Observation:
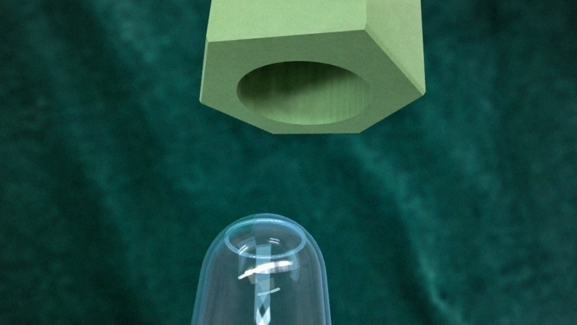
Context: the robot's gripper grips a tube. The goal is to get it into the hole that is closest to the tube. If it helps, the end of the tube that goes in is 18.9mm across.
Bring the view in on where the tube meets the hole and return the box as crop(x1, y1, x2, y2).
crop(100, 5, 420, 325)
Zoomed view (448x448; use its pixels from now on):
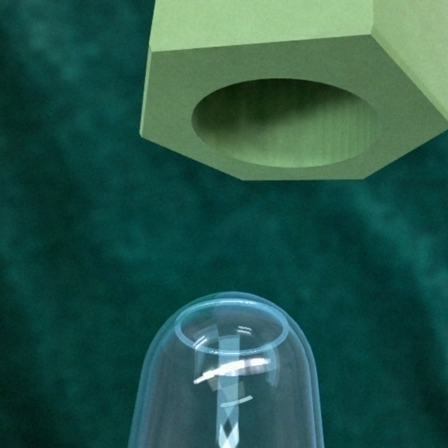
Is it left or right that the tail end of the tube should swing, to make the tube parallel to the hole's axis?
left
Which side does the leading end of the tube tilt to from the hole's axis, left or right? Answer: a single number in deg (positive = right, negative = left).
-3
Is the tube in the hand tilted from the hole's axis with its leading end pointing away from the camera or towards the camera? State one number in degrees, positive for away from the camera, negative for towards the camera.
27
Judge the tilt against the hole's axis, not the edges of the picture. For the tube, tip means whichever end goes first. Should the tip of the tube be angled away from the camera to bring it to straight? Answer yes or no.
no
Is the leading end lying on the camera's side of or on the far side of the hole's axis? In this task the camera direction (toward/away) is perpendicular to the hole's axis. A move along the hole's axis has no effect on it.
far side
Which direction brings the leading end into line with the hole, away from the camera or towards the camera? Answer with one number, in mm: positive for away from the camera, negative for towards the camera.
-5.5
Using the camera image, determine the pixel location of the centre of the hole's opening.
(285, 132)
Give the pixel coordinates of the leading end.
(233, 303)
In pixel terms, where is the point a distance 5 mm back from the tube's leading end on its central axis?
(231, 341)
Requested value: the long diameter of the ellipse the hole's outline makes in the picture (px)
190 px
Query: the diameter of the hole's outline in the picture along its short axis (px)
89 px
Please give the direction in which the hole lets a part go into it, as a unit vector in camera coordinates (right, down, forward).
[0.06, -0.97, 0.25]
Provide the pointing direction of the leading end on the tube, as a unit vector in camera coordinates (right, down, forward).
[-0.01, -0.75, 0.66]
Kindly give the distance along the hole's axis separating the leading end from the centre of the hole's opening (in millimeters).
20.9 mm
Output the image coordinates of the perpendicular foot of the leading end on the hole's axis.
(275, 303)
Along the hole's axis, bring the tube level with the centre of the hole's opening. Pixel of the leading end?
(245, 147)
